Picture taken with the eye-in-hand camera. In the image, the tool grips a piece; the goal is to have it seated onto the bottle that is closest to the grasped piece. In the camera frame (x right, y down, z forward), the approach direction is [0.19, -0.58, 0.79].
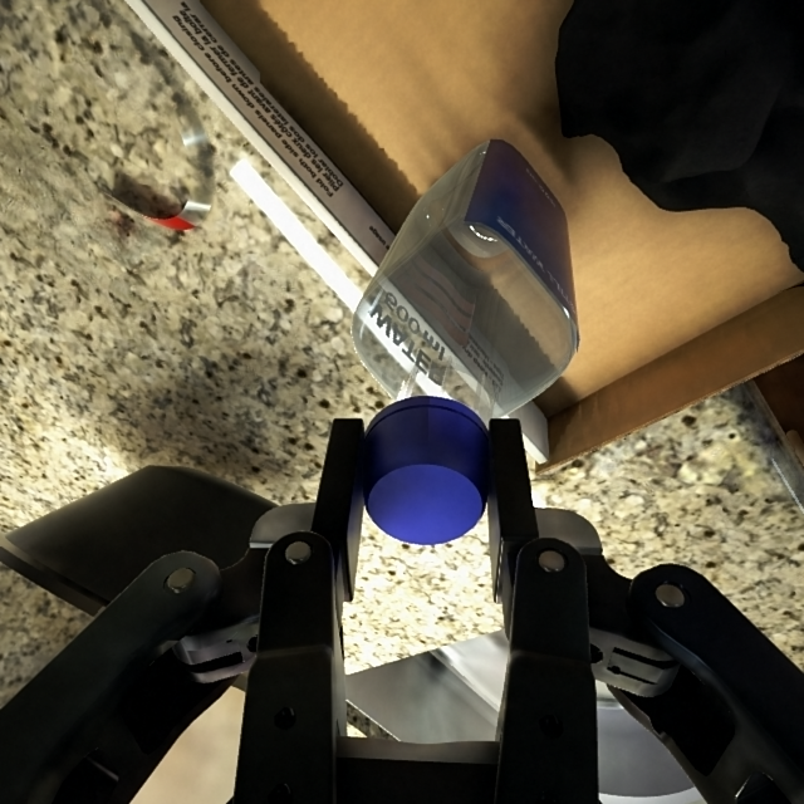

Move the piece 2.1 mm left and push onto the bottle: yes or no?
No. That move goes the wrong way. Swing the piece's rear end 8 degrees left and 2 degrees away from the camera, pivoting on its leading end. Shift the piece 2.1 mm right. Then push it straight on.
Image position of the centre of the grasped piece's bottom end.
(426, 445)
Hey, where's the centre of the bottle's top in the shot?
(437, 434)
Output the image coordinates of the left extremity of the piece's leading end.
(363, 435)
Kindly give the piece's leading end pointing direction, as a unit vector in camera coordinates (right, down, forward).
[0.06, -0.58, 0.81]
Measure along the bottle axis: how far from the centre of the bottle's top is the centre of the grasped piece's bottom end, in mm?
4.3 mm
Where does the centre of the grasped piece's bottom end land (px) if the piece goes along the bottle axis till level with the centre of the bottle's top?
(429, 434)
